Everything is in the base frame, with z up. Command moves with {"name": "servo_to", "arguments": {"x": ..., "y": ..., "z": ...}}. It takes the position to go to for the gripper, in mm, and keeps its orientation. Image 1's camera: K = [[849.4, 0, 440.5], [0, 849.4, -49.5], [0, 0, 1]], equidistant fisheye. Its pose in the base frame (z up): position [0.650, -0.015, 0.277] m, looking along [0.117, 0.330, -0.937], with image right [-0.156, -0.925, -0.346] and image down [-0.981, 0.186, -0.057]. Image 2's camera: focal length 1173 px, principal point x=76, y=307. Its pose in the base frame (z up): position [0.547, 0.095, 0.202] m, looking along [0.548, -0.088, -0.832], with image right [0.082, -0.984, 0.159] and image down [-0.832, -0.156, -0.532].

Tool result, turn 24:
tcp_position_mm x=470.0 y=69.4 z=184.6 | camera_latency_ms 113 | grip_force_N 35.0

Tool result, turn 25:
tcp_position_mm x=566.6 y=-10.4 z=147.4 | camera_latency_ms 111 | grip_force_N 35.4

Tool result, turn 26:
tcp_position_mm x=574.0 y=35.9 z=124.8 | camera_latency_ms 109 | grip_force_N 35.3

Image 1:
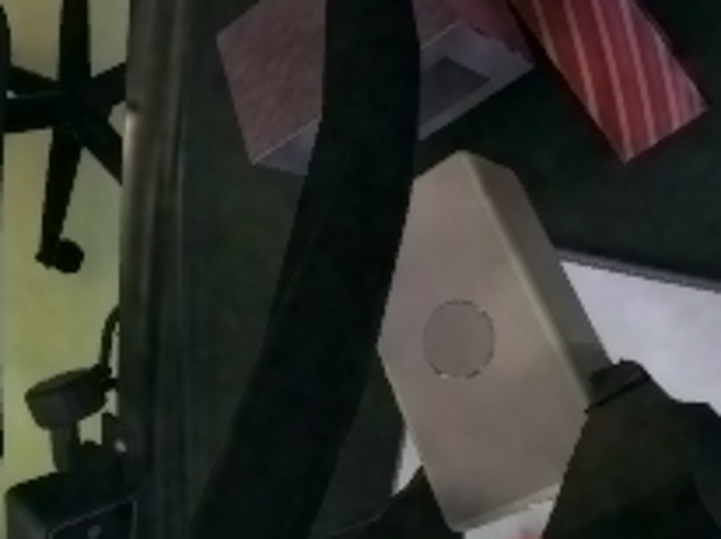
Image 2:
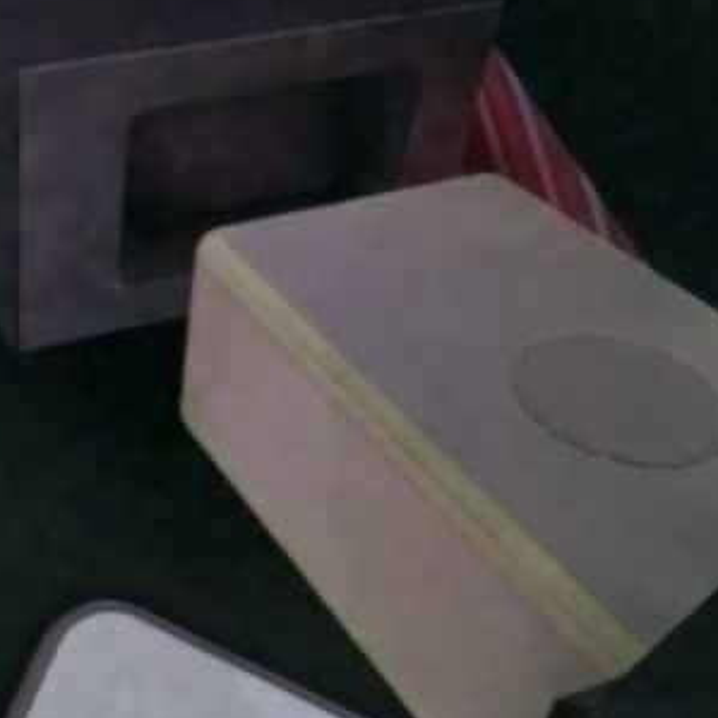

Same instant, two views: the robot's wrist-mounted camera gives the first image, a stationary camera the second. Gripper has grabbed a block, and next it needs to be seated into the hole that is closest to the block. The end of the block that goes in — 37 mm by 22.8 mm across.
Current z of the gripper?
124.8 mm
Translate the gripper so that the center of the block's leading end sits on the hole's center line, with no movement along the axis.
{"name": "servo_to", "arguments": {"x": 575.8, "y": 32.9, "z": 125.9}}
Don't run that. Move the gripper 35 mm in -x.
{"name": "servo_to", "arguments": {"x": 539.0, "y": 35.9, "z": 124.8}}
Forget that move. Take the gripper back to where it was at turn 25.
{"name": "servo_to", "arguments": {"x": 566.6, "y": -10.4, "z": 147.4}}
